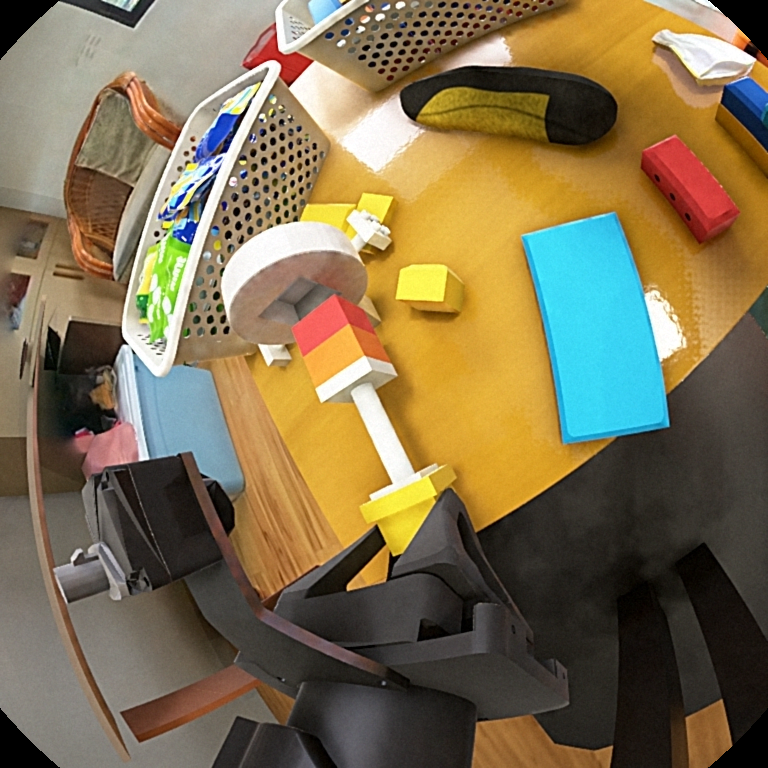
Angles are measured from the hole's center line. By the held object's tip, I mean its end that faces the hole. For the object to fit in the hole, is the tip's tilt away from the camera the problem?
No
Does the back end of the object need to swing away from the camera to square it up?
No
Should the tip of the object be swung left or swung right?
It should be swung right.
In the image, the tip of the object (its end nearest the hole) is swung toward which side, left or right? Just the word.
left
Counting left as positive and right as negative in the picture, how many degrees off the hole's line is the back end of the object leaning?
-2°
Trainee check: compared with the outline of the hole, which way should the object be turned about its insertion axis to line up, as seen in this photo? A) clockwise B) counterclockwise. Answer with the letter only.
B
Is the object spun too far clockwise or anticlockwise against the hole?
clockwise
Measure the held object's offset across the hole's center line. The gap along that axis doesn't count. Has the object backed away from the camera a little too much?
Yes
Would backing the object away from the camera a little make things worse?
Yes
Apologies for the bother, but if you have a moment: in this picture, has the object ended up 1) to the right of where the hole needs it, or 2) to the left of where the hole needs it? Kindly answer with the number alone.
1
